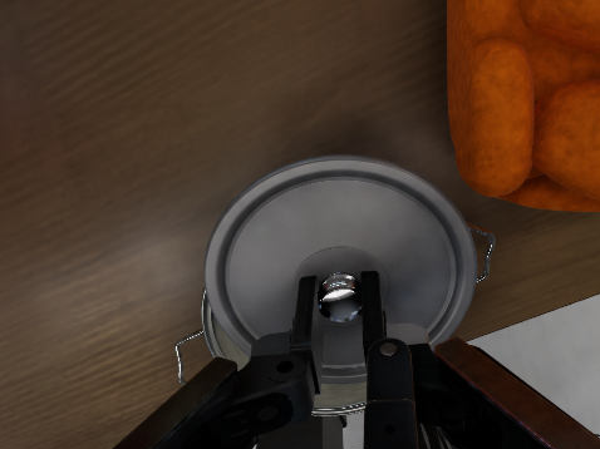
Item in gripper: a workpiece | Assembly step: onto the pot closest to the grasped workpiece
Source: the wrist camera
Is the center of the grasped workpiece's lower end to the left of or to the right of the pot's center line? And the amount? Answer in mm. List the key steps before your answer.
Leading end at (340, 275), pot at (325, 323)
Gap along the axis ≈ 7.3 mm
Pushed straight on, it lands at (340, 266)
Its miss has a component of 15.9 px right
Scale that way ≈ 2.57 px/mm
Offset = 15.9 / 2.57 = 6.2 mm
Answer: 6.2 mm right
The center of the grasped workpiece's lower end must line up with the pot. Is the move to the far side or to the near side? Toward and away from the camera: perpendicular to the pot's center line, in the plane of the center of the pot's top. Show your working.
Leading end at (340, 275), pot at (325, 323)
Gap along the axis ≈ 7.3 mm
Pushed straight on, it lands at (340, 266)
Its miss has a component of 56.9 px to the near side
Scale that way ≈ 2.22 px/mm
Offset = 56.9 / 2.22 = 25.6 mm
Answer: far side
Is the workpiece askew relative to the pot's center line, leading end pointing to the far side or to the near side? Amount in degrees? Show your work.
If it were straight, the workpiece would be seen about 28° from end-on
It's seen about 33° from end-on
Its tail end leans 33 - 28 = 5° to the far side, so its leading end points to the near side
Answer: 5 degrees to the near side
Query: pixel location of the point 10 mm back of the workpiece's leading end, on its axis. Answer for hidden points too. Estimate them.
(341, 291)
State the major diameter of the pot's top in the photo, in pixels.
251
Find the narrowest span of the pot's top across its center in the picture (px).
209
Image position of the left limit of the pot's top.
(200, 325)
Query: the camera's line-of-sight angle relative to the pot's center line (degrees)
34
